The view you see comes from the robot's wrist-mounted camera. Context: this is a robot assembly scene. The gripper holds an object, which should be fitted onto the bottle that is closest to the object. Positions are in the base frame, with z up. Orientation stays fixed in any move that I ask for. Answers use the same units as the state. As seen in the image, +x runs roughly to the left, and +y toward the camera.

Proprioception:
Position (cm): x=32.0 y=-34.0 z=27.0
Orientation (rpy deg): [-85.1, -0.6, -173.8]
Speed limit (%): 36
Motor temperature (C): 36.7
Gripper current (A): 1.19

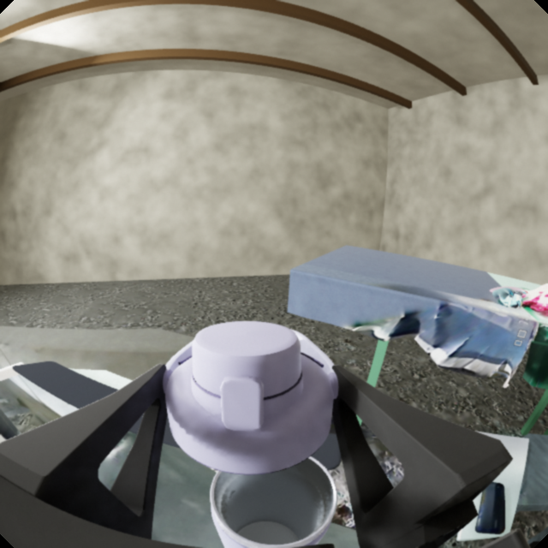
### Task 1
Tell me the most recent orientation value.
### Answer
[-85.1, -0.6, -173.8]

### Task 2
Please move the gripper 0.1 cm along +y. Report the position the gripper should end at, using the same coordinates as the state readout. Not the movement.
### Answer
x=32.0 y=-33.9 z=27.0

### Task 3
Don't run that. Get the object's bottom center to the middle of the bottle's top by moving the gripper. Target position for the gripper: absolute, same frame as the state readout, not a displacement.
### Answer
x=30.7 y=-32.3 z=22.9
